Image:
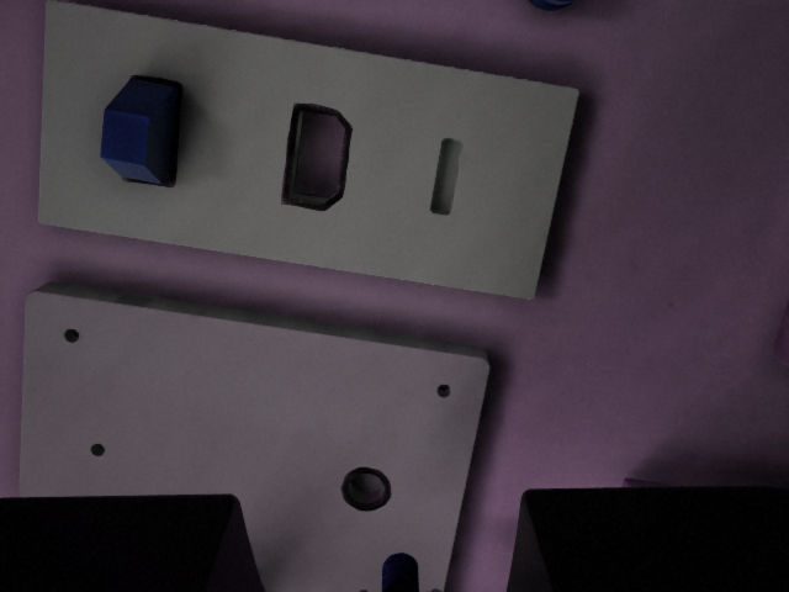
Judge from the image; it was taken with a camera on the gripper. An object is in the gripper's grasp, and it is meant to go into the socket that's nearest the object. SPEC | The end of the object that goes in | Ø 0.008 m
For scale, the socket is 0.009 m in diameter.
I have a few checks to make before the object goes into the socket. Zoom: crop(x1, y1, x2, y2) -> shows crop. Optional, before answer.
crop(300, 392, 500, 592)
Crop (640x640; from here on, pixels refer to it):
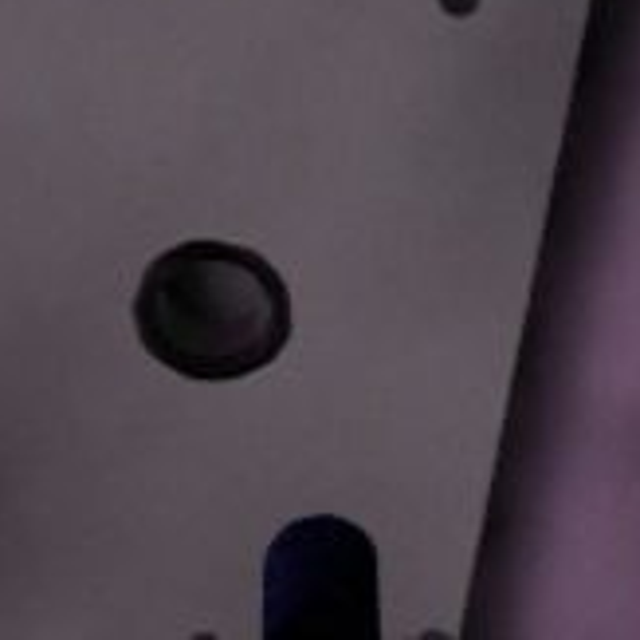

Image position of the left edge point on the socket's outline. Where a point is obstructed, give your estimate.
[154, 311]

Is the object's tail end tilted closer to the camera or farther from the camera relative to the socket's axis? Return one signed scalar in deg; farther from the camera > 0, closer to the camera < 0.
0

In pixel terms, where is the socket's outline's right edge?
[269, 312]

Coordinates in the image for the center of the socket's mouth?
[212, 311]

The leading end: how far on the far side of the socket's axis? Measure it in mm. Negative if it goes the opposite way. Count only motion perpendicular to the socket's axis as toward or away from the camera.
5.4

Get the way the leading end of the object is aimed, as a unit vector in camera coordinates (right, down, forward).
[0.01, -0.27, 0.96]

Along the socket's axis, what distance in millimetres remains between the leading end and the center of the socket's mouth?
24.5 mm

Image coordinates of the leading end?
[320, 560]

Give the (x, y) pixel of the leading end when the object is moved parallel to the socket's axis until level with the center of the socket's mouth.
[316, 373]

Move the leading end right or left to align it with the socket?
left

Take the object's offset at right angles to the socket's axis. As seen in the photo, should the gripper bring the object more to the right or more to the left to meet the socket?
It should bring it more to the left.

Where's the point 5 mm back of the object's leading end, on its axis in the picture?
[321, 605]

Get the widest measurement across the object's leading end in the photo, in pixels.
114

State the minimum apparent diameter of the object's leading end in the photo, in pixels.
99
